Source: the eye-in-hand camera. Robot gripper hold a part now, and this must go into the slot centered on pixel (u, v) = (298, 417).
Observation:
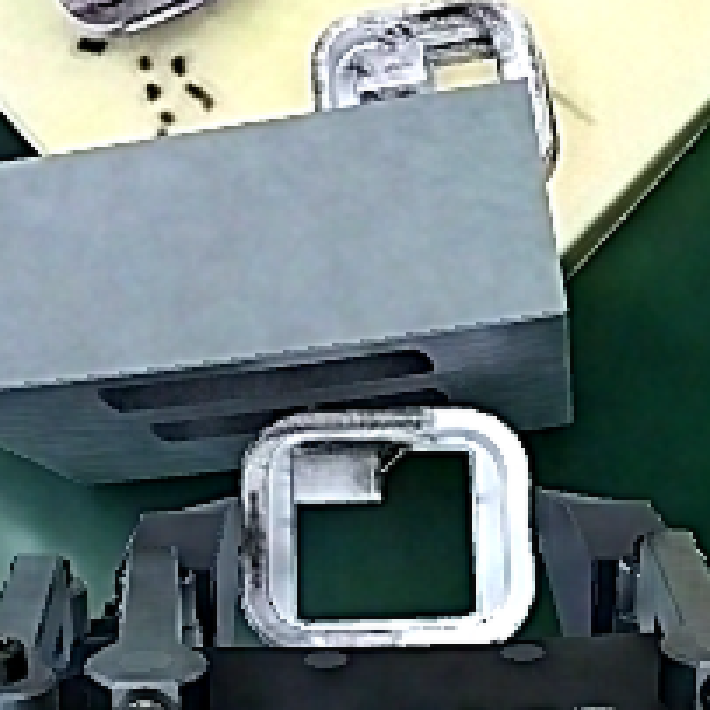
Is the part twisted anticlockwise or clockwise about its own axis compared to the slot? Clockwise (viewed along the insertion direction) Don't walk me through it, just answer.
Clockwise
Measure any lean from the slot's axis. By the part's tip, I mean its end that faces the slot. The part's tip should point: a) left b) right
a
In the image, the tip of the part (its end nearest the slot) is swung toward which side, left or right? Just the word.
right
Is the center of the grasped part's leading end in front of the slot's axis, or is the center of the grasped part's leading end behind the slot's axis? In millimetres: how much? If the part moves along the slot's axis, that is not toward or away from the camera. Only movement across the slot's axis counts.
Hard to tell from this view: probably between 21.0 mm in front and 9.0 mm in front. I'd look again from closer, or from another side.
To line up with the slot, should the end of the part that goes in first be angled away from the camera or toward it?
away
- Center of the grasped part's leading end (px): [382, 409]
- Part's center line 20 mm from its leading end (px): [386, 522]
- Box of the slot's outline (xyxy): [140, 386, 452, 442]
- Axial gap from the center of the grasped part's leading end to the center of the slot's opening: 2.7 mm
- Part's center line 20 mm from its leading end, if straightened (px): [395, 521]
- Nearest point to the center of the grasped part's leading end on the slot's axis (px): [299, 431]
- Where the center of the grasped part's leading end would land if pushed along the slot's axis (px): [380, 394]
